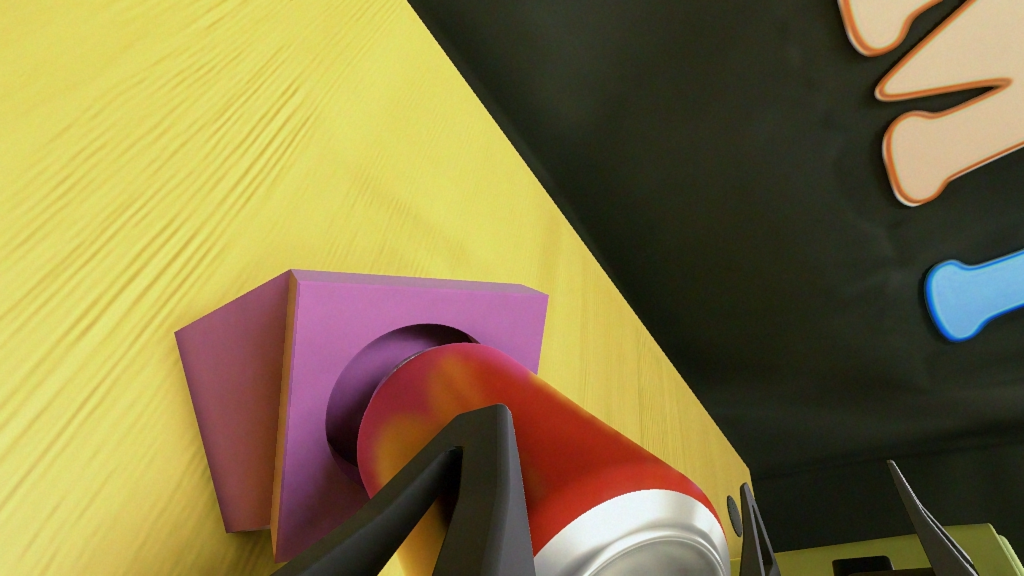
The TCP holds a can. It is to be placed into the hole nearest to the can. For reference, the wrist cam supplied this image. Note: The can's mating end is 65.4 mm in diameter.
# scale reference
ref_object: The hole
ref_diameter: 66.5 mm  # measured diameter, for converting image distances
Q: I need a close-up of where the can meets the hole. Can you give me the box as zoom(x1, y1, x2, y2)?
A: zoom(230, 106, 700, 576)
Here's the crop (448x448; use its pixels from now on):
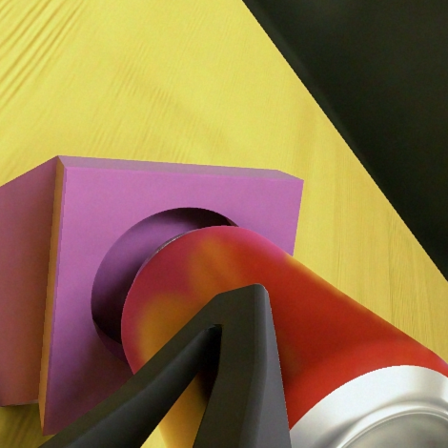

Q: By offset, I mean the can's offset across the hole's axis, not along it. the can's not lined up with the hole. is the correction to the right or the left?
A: to the left

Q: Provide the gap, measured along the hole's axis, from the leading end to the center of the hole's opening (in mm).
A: 2.3 mm

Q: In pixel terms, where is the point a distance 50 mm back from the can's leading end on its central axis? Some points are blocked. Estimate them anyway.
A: [252, 358]

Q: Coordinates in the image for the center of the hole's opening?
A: [181, 291]

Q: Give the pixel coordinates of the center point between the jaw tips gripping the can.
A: [303, 375]

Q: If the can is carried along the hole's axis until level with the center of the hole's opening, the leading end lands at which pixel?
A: [196, 292]

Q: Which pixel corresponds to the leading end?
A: [198, 294]

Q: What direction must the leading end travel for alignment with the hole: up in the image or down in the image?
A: up

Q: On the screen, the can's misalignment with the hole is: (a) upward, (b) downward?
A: (b) downward

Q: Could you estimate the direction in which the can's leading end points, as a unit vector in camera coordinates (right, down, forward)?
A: [-0.44, -0.19, 0.88]

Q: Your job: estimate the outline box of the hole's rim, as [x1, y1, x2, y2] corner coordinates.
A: [91, 207, 258, 371]
